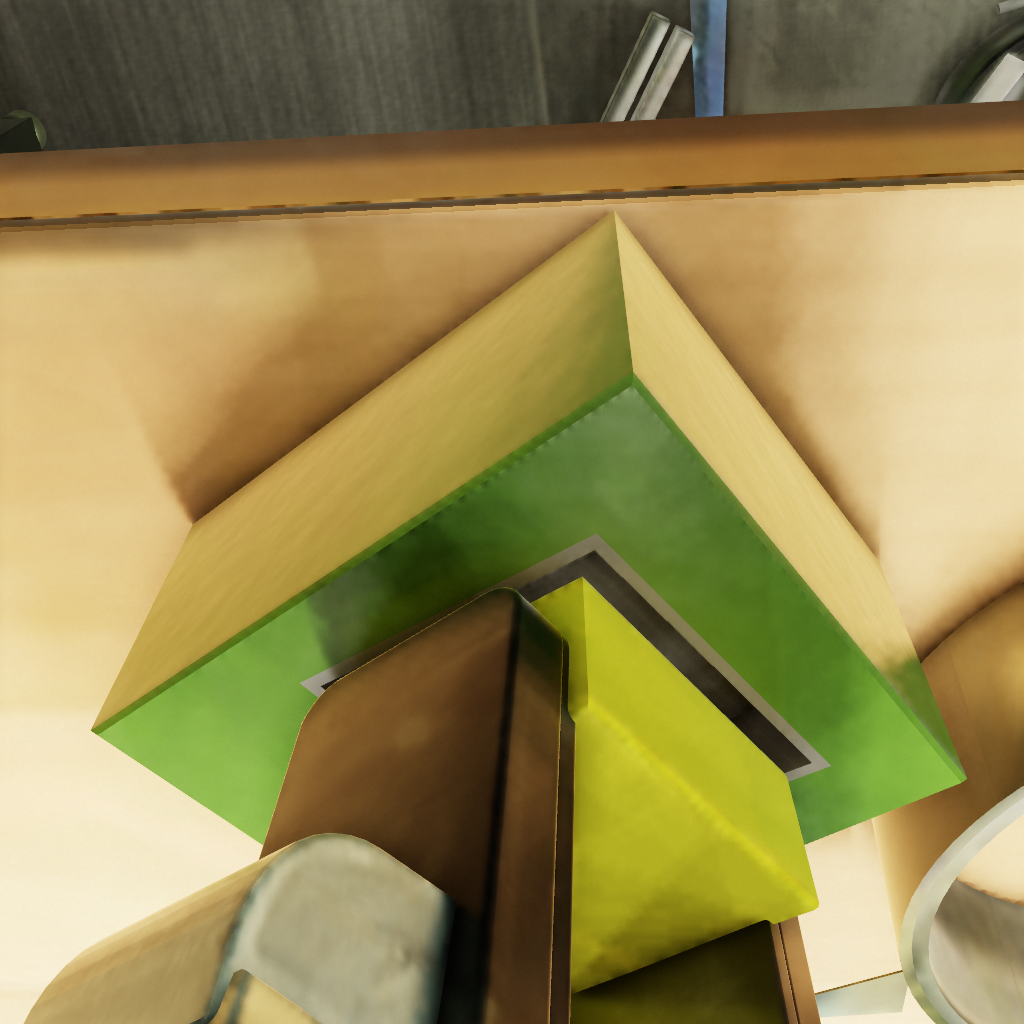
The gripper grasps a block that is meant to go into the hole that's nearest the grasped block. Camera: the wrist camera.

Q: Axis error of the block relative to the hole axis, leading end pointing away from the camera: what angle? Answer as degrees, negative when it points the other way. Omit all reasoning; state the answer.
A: 2.1
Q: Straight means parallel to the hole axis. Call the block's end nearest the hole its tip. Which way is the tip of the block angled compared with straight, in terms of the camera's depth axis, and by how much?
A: Away from the camera, 2.1°
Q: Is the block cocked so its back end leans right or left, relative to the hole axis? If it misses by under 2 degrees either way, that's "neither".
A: neither
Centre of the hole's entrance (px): (570, 725)
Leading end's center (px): (564, 734)
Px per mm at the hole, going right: 11.1
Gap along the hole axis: 1.2 mm
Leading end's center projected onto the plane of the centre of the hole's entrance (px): (563, 724)
